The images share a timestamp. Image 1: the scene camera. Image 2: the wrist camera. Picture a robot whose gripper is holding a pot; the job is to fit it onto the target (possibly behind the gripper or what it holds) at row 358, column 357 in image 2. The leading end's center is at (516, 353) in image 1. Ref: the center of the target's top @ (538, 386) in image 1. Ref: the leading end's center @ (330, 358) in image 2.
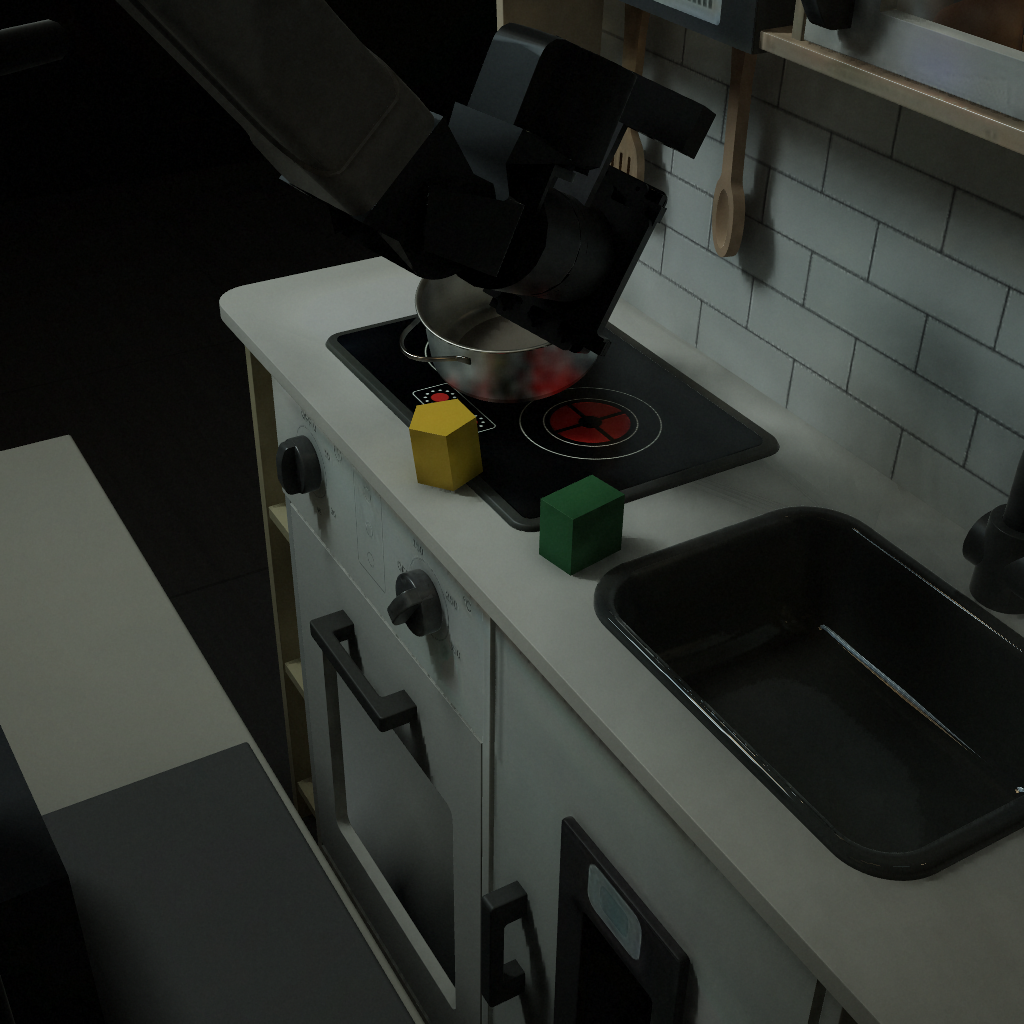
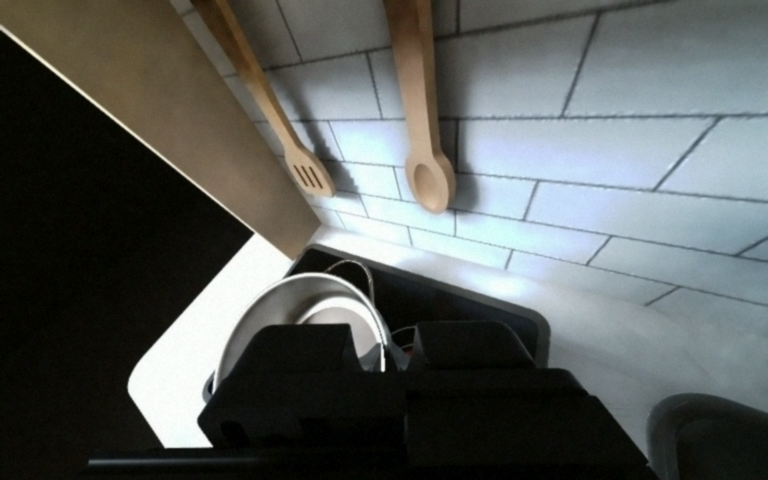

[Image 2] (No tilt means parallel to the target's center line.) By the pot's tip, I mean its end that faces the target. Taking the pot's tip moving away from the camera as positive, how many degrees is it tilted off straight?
7°
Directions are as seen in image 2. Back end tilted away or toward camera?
toward
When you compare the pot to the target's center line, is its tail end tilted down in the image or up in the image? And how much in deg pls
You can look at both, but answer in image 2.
12° down
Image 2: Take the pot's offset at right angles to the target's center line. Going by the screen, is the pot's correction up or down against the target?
The correction is up on the screen.
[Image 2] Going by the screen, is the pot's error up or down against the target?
The error is down on the screen.
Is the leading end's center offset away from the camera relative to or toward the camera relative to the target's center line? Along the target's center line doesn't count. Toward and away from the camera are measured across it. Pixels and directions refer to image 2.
Away
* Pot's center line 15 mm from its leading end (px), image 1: (514, 335)
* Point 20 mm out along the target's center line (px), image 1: (538, 359)
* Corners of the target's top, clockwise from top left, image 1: (333, 336), (546, 285), (769, 441), (526, 520)
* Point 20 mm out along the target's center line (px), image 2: (349, 354)
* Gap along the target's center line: 21 mm
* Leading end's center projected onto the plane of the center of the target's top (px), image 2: (340, 362)
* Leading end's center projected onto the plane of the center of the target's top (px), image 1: (516, 381)
